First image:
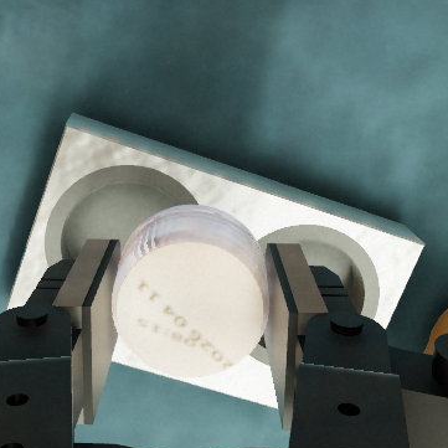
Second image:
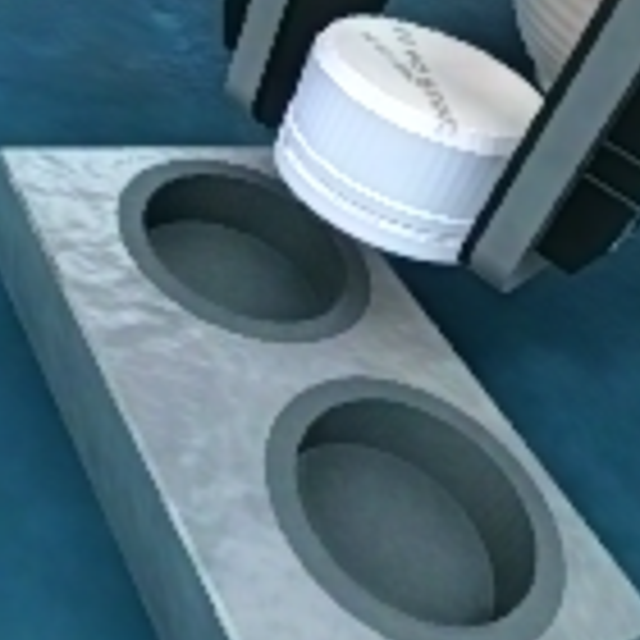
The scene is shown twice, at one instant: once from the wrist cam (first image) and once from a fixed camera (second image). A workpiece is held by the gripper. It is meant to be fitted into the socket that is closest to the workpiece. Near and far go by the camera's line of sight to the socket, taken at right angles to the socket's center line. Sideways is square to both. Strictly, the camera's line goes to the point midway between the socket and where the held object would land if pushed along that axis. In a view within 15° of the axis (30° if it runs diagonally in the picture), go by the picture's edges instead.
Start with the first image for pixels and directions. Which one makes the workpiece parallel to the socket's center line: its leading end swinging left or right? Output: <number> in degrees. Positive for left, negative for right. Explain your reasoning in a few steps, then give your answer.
Leading end at [192, 274]
10 mm back along its center line: [191, 293]
If it were straight, that would be at [195, 294]
The difference has a component of 4.0 px left
At about 4.76 px/mm, that's 4.0 / 4.76 = 0.8 mm
Its tail end leans asin(0.8 / 10) = 5° that way, so its leading end points right
=> 5
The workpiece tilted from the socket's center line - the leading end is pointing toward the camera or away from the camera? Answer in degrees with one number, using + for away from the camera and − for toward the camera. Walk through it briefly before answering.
If it were straight, the workpiece would be seen about 24° from end-on
It's seen about 23° from end-on
Its tail end leans 24 - 23 = 1° toward the camera, so its leading end points away from the camera
=> 1
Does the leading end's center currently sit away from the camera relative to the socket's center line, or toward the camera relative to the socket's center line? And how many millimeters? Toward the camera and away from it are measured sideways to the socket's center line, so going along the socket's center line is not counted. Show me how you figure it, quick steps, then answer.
The first image: leading end at [192, 274], socket at [127, 244]
The second image: leading end at [389, 187], socket at [248, 243]
Let g be the gap along the axis, d the offset away from the first image's camera, and s the offset to the right in the first image
s ≈ 15.0 mm
In the first image it looks 5.9 mm out along the axis: 0.36 g + 0.93 d - 0.11 s = 5.9
In the second image it looks 15.0 mm out along the axis: 0.81 g - 0.53 d - 0.23 s = 15.0
Solving: g = 22.4 mm, d = -0.6 mm
=> Toward, 0.6 mm
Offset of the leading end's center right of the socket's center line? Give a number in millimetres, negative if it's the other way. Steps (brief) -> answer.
Leading end at [192, 274], socket at [127, 244]
Gap along the axis ≈ 22.4 mm
Pushed straight in, it lands at [186, 238]
Its miss has a component of 59.0 px right
Scale that way ≈ 3.93 px/mm
Offset = 59.0 / 3.93 = 15.0 mm
=> 15.0
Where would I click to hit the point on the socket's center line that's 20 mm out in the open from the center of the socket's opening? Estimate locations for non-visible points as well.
[125, 277]
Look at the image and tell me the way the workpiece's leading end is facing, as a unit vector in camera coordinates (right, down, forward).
[0.02, -0.22, 0.98]
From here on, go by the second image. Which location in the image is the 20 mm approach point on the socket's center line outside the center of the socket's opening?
[297, 139]
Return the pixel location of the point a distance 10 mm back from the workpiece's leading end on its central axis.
[419, 123]
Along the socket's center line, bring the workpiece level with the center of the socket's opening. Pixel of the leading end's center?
[322, 302]
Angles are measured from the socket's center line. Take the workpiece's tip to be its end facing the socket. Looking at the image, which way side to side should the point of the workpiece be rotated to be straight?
Left
